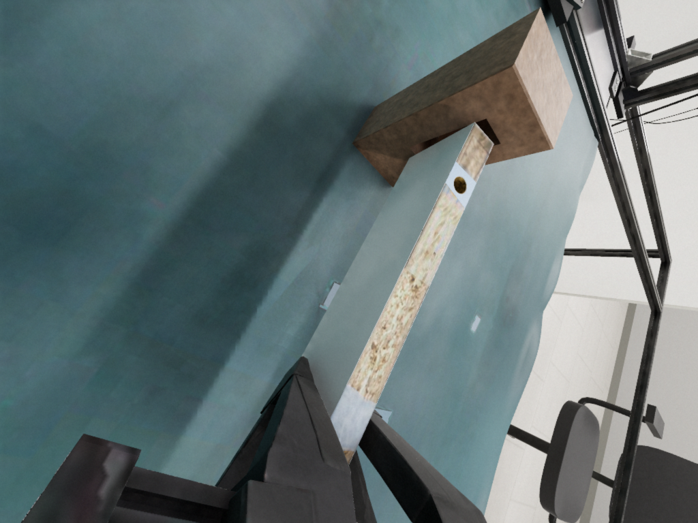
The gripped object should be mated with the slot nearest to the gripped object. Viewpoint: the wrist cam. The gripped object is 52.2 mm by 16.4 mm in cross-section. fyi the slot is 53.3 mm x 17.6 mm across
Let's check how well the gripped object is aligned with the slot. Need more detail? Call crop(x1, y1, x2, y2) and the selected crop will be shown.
crop(210, 10, 620, 420)
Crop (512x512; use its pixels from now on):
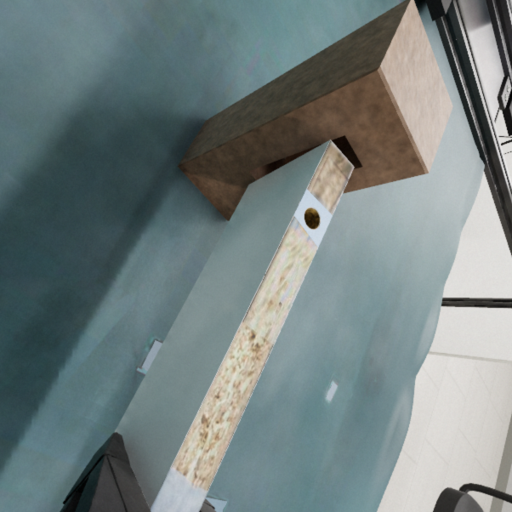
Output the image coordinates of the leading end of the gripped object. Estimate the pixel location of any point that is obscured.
(295, 176)
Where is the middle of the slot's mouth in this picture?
(300, 169)
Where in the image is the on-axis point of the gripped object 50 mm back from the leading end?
(252, 262)
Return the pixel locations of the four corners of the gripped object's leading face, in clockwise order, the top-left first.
(248, 184), (330, 139), (354, 167), (269, 204)
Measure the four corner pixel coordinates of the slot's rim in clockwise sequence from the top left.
(248, 171), (344, 135), (362, 166), (267, 194)
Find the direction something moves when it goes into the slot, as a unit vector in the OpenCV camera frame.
[0.46, -0.84, 0.28]
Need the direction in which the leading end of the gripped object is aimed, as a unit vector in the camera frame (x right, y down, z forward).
[0.46, -0.85, 0.26]
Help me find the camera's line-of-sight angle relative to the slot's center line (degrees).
47 deg
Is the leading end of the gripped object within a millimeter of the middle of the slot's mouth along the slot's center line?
No
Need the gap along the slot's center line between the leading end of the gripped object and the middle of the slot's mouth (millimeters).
7 mm
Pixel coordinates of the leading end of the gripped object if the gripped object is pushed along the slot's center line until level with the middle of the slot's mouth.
(300, 166)
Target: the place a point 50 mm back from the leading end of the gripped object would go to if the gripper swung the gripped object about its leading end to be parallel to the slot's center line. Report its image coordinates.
(253, 262)
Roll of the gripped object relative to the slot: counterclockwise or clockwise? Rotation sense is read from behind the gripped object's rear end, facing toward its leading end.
Counterclockwise
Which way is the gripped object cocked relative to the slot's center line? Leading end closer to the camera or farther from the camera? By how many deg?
Closer, 1 deg
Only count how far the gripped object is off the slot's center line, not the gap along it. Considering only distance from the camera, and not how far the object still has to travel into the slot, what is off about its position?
It is too close to the camera
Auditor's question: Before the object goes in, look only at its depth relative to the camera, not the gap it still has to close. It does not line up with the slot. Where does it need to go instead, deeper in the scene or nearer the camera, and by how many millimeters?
Deeper in the scene, 2 mm
